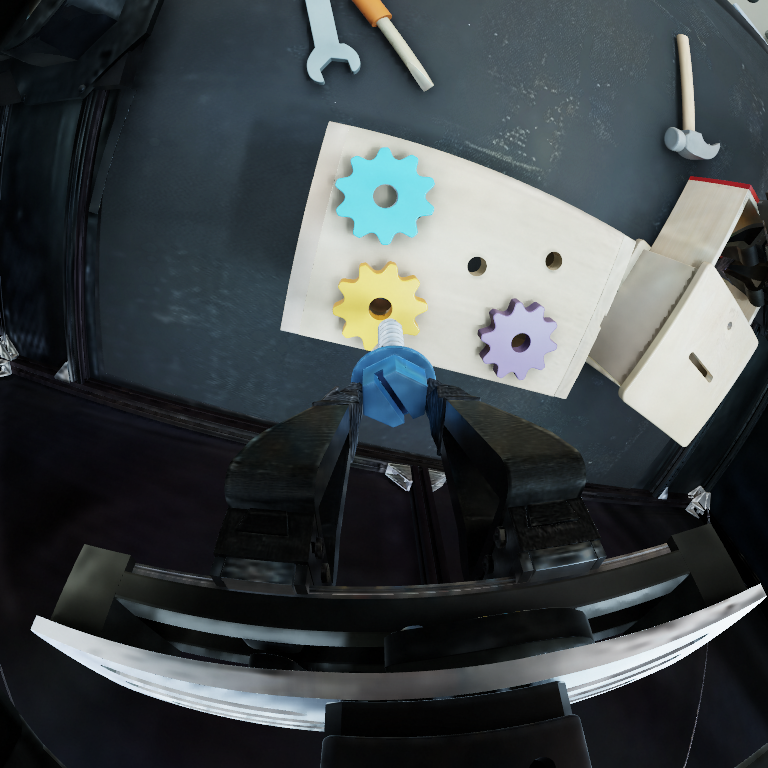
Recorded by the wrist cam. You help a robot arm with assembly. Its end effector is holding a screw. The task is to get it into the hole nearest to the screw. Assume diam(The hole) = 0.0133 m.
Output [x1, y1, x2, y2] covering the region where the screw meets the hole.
[340, 290, 440, 390]
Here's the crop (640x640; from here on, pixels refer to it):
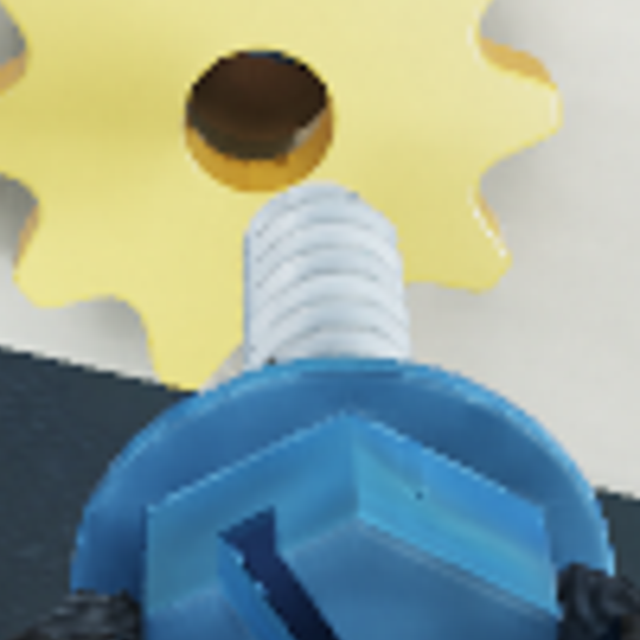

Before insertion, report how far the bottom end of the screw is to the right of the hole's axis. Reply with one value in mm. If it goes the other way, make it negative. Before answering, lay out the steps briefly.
Leading end at (311, 242), hole at (258, 122)
Gap along the axis ≈ 23.3 mm
Pushed straight in, it lands at (296, 150)
Its miss has a component of 33.4 px to the right
Scale that way ≈ 11.37 px/mm
Offset = 33.4 / 11.37 = 2.9 mm
Final answer: 2.9

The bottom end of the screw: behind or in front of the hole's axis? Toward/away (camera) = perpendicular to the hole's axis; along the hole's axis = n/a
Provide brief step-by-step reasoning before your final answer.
Leading end at (311, 242), hole at (258, 122)
Gap along the axis ≈ 23.3 mm
Pushed straight in, it lands at (296, 150)
Its miss has a component of 33.7 px away from the viewer
Scale that way ≈ 10.74 px/mm
Offset = 33.7 / 10.74 = 3.1 mm
Final answer: behind

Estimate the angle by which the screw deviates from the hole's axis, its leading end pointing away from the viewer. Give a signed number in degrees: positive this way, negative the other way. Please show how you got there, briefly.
Leading end at (311, 242)
50 mm back along its center line: (333, 619)
If it were straight, that would be at (358, 530)
The difference has a component of 87.7 px away from the viewer
At about 14.32 px/mm, that's 87.7 / 14.32 = 6.1 mm
Its tail end leans asin(6.1 / 50) = 7° that way, so its leading end points toward the viewer
Final answer: -7

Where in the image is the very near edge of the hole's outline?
(248, 49)

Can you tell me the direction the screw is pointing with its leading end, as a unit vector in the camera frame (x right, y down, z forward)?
[-0.02, -0.59, 0.81]
